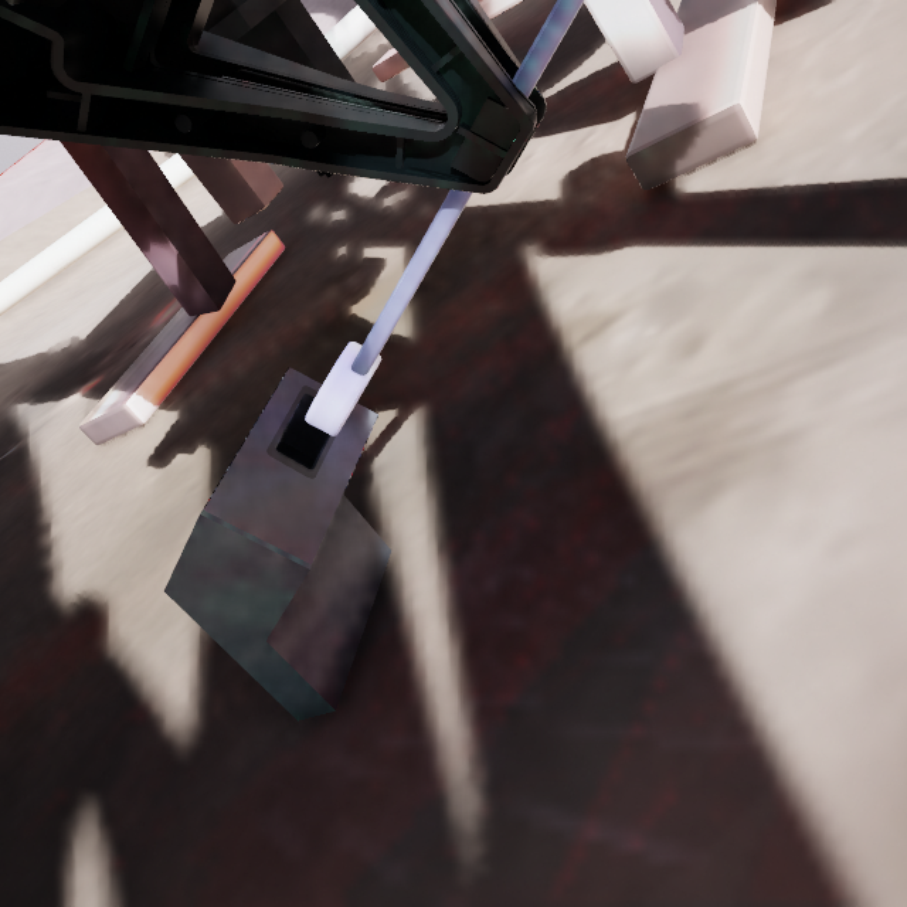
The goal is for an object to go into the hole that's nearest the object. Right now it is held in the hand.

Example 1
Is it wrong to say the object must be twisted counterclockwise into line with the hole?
No
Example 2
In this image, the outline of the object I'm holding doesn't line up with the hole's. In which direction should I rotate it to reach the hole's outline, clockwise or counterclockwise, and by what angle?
Counterclockwise, 3°.
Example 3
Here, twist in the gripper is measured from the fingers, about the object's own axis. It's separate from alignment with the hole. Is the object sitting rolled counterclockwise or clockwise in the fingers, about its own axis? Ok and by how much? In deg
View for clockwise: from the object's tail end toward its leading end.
Clockwise, 1°
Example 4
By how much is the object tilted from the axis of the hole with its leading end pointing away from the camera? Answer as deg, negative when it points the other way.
-7
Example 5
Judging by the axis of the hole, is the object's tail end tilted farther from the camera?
Yes
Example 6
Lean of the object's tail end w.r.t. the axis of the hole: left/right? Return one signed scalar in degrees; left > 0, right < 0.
-1
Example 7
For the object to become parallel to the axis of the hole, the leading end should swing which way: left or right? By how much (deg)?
Right, 1°
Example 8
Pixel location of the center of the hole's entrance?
(308, 430)
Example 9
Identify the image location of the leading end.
(323, 423)
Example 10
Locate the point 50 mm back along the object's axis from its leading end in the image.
(445, 209)
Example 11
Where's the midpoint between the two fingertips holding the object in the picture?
(513, 135)
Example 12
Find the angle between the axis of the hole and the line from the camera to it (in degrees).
48°
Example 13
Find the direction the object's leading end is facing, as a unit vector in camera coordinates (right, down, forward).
[-0.48, 0.70, 0.53]
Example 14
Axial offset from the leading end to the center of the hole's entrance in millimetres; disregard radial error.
3 mm
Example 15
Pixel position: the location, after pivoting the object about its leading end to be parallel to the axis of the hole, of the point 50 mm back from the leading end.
(435, 220)
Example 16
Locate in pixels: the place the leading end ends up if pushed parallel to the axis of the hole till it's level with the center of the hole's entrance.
(317, 434)
